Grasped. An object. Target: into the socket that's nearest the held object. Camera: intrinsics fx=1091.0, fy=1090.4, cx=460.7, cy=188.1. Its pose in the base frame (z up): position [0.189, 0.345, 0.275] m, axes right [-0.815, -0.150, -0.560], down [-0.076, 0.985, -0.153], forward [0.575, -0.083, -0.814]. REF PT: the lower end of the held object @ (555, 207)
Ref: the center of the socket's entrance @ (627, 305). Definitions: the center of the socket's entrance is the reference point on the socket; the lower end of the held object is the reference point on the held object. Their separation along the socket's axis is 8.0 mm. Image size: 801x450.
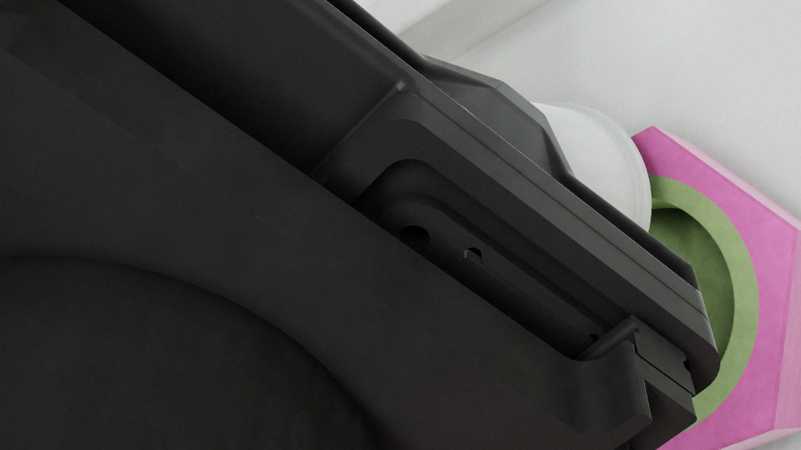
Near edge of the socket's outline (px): (731, 331)
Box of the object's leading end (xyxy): [469, 104, 652, 313]
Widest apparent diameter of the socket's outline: 221 px
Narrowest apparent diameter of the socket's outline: 201 px
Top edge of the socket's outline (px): (651, 197)
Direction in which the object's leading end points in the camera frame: [0.57, 0.08, 0.82]
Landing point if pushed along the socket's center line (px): (573, 212)
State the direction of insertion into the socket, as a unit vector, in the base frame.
[0.00, 0.00, -1.00]
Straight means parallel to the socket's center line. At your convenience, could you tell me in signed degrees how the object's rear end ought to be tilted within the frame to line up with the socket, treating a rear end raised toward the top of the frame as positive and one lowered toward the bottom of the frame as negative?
+4.0°
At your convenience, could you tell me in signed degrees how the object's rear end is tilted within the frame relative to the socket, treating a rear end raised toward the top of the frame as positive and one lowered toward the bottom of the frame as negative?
-4.0°
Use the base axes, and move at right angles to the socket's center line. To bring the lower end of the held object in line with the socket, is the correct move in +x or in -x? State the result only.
-x
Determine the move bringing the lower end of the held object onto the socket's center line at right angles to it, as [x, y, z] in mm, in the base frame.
[-16.2, 18.6, 0.0]
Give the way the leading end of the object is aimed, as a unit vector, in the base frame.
[0.00, -0.07, -1.00]
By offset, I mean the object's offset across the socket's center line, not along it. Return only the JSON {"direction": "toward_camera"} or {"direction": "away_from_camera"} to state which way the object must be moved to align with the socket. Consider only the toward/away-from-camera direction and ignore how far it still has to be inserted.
{"direction": "toward_camera"}
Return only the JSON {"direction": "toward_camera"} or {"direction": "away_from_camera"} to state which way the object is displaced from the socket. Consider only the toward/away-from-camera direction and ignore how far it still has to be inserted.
{"direction": "away_from_camera"}
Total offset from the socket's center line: 25 mm
